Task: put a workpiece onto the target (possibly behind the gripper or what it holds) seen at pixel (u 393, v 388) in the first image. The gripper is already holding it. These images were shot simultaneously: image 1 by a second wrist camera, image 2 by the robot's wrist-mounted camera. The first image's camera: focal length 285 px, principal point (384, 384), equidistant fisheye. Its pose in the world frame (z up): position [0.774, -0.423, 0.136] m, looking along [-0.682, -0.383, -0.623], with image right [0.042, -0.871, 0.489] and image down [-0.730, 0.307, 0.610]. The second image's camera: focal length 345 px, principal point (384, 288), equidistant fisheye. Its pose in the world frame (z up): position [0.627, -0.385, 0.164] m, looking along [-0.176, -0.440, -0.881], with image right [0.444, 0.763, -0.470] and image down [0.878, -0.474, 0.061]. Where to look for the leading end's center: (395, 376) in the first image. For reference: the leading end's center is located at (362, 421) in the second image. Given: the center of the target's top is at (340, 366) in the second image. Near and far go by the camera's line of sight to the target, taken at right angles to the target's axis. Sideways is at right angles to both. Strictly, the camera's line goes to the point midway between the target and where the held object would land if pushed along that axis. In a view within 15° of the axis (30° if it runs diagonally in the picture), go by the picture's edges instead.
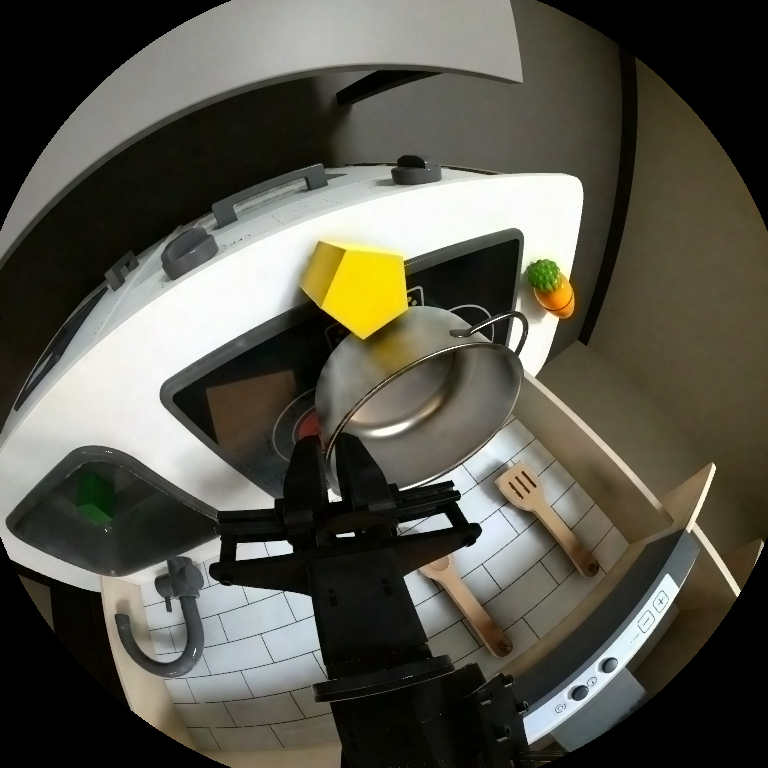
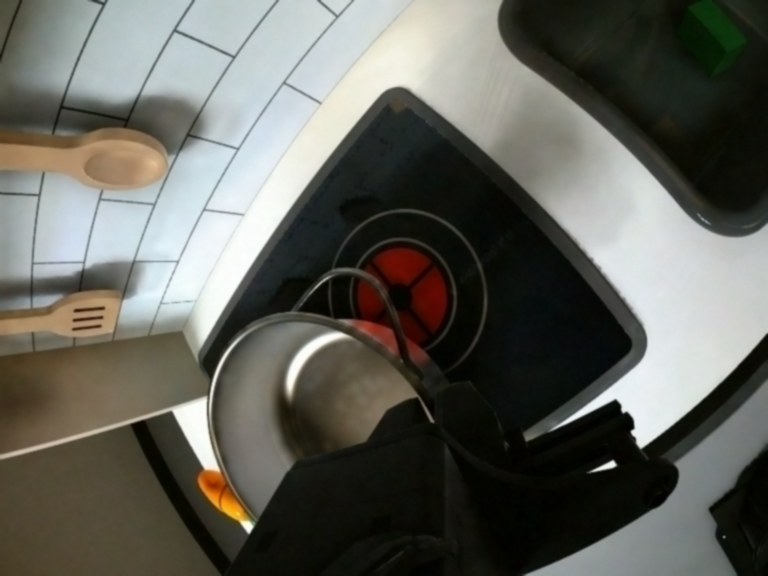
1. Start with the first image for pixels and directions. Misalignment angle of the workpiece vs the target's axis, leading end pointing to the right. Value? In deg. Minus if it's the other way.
+6

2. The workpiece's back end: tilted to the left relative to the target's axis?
Yes

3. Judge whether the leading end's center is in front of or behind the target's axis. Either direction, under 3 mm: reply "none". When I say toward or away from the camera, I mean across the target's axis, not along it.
In front
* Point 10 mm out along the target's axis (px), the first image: (399, 396)
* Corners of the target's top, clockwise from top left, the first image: (168, 397), (520, 237), (497, 383), (292, 504)
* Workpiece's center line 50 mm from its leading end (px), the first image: (433, 434)
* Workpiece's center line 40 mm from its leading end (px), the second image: (321, 451)
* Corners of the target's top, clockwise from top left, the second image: (393, 95), (637, 346), (314, 534), (200, 362)
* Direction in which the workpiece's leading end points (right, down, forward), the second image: [0.38, 0.00, 0.92]
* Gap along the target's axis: 18.3 mm
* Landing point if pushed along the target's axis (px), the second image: (379, 409)
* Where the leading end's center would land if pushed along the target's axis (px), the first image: (381, 360)

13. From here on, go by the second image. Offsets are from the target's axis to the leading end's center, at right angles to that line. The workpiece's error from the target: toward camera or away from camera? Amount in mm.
Toward camera, 8.4 mm.

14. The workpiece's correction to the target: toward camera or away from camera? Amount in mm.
Away from camera, 8.4 mm.
